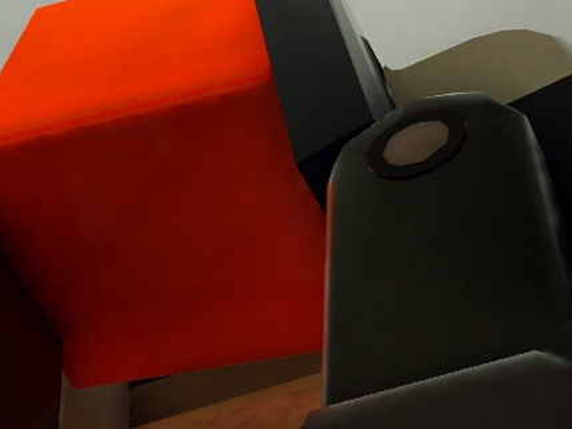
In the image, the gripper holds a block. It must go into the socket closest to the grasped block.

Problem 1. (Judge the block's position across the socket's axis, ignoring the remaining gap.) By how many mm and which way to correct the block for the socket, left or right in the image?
3.3 mm left
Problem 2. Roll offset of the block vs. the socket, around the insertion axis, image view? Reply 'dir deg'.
cw 11
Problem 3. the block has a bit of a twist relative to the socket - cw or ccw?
cw
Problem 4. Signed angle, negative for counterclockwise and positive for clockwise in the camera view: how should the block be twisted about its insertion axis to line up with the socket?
-11°
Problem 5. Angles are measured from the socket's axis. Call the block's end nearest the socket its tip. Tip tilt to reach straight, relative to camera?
5° toward the camera.
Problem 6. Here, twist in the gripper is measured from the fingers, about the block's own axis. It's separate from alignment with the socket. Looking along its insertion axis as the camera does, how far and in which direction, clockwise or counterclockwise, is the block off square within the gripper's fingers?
It's 10° clockwise off square in the fingers.
